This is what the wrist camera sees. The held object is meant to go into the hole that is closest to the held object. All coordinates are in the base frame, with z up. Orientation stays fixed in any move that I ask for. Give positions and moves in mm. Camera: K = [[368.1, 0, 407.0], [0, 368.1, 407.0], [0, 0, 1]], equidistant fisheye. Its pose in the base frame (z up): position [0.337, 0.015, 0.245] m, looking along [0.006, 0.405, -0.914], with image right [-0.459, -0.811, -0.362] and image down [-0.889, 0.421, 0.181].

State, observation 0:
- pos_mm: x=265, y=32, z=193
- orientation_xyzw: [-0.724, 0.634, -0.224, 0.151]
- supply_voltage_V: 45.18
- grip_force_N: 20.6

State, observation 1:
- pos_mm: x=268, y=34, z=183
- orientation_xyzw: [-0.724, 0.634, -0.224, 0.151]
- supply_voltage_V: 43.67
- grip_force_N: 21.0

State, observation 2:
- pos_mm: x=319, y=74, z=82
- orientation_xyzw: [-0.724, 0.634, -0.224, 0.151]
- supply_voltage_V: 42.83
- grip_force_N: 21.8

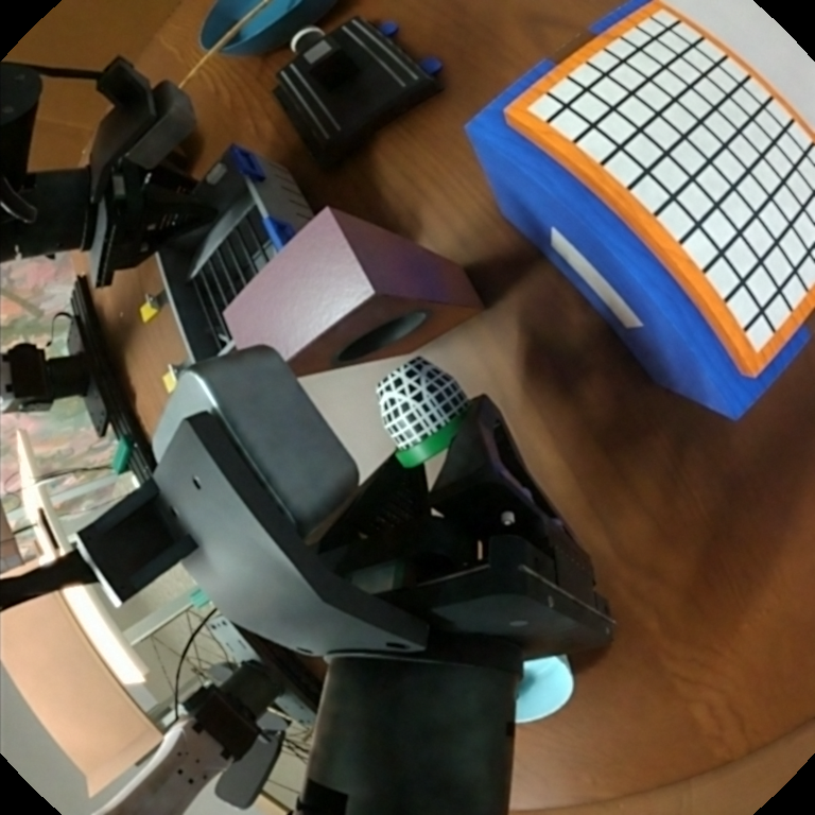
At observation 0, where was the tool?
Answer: x=265, y=32, z=193
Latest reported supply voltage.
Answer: 42.83 V
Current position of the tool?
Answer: x=319, y=74, z=82
